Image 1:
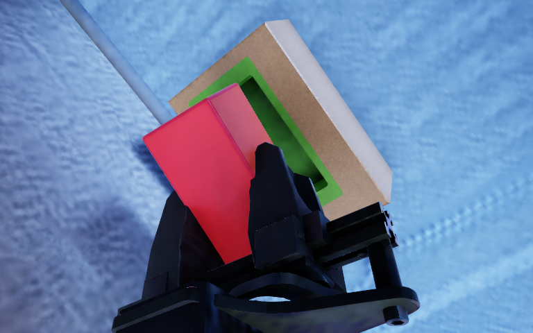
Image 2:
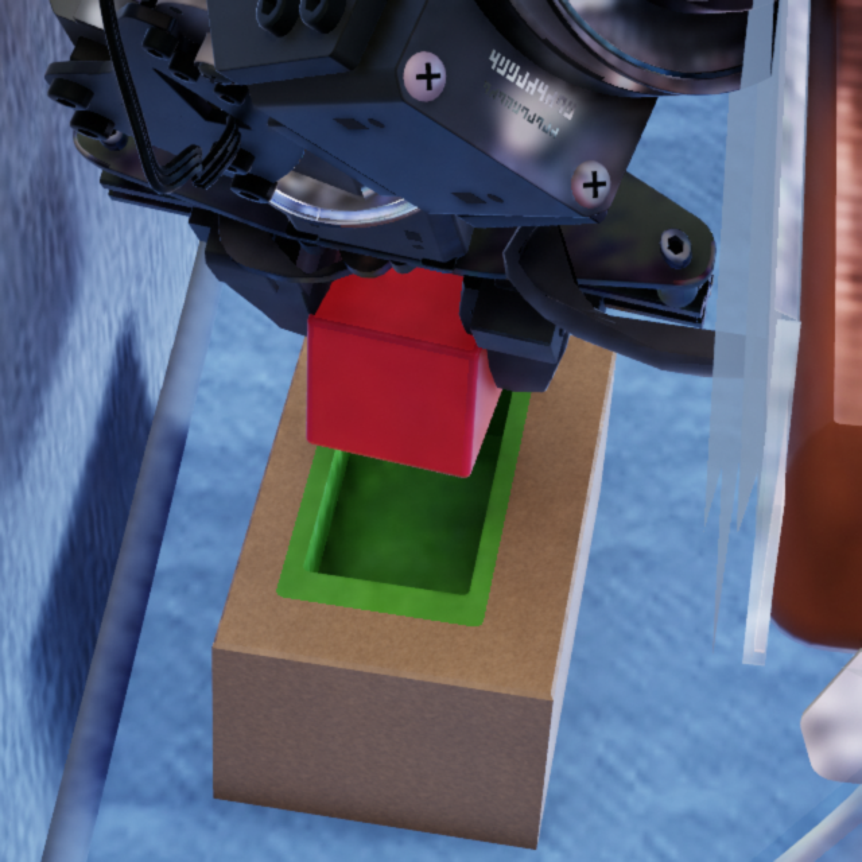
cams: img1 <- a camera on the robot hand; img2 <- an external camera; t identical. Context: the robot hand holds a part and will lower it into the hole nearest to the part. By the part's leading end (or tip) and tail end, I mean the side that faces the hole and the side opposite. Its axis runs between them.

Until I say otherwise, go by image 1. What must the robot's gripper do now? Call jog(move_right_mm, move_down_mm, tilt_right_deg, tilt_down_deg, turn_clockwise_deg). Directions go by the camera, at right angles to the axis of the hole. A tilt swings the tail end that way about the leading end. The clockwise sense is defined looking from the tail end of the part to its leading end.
jog(-1.3, 1.6, -1, -1, -6)
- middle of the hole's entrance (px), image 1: (264, 147)
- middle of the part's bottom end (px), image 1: (246, 165)
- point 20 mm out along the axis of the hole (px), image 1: (251, 161)
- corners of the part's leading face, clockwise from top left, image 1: (178, 117), (237, 81), (315, 214), (255, 239)
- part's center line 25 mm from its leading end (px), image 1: (224, 189)
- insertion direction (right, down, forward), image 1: [0.28, -0.32, 0.91]
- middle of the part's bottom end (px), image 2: (431, 349)
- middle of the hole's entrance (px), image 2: (413, 467)
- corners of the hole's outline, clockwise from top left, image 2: (362, 349), (516, 372), (468, 596), (302, 570)
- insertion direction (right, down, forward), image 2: [-0.05, 0.72, 0.69]
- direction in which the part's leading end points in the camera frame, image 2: [-0.04, 0.71, 0.71]
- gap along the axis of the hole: 29.7 mm
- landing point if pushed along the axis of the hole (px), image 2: (424, 467)
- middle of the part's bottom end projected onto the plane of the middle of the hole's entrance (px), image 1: (267, 144)
